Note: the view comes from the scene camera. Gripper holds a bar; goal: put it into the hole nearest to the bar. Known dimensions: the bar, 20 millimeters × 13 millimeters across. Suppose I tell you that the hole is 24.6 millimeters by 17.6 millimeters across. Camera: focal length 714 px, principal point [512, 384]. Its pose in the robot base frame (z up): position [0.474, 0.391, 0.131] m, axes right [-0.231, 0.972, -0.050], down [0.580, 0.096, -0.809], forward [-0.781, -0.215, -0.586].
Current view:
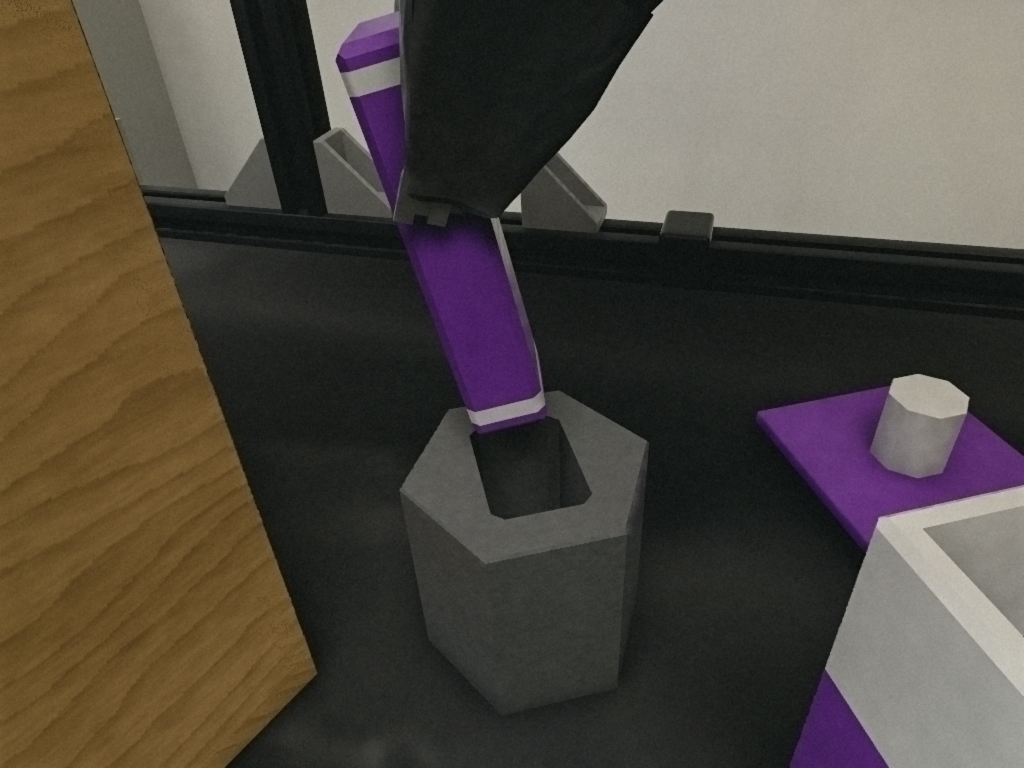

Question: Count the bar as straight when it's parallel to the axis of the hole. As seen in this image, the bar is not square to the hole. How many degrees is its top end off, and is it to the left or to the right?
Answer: 12 degrees, to the left

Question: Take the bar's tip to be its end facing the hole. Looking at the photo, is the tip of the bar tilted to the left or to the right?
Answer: To the right.

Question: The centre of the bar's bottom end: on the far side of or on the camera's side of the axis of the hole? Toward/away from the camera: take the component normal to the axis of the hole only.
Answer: far side

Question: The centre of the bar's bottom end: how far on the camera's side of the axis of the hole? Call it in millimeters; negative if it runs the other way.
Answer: -8.8

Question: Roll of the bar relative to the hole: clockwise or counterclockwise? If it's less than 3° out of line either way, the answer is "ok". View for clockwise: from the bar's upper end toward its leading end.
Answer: clockwise

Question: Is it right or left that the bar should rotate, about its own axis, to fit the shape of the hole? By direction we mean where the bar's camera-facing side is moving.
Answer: right

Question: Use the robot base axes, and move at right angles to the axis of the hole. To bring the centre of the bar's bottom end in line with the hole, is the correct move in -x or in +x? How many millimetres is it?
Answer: +x, 7.8 mm

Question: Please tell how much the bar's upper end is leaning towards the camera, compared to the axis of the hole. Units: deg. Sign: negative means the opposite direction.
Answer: -1

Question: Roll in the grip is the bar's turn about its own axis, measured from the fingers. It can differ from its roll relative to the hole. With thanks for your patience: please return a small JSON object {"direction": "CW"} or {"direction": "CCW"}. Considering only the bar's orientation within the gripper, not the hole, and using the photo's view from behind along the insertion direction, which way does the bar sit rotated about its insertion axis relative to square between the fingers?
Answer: {"direction": "CW"}

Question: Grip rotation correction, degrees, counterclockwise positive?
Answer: +7°

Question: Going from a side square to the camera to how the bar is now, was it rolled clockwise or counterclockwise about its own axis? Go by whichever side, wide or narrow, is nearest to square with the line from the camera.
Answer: clockwise

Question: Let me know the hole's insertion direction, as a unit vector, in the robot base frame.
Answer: [0.00, 0.00, -1.00]

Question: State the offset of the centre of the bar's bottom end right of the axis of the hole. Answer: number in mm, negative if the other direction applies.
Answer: -2.4

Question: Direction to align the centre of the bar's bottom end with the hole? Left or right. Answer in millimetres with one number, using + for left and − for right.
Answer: -2.4

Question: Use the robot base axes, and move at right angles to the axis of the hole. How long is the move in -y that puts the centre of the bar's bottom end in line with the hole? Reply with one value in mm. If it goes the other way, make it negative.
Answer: -4.6

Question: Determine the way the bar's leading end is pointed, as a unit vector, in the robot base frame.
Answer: [-0.04, 0.20, -0.98]

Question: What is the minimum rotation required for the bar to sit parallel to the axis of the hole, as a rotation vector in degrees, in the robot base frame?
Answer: [-12, -2, 0]
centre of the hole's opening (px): [527, 463]
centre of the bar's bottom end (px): [510, 398]
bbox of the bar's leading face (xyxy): [475, 359, 550, 441]
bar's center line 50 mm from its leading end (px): [421, 126]
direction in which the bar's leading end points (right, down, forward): [0.25, 0.79, 0.56]
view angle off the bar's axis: 55°
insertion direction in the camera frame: [0.05, 0.81, 0.59]
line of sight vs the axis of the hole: 48°
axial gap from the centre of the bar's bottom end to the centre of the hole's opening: 8.2 mm
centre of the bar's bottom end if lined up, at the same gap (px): [525, 427]
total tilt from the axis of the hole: 12°
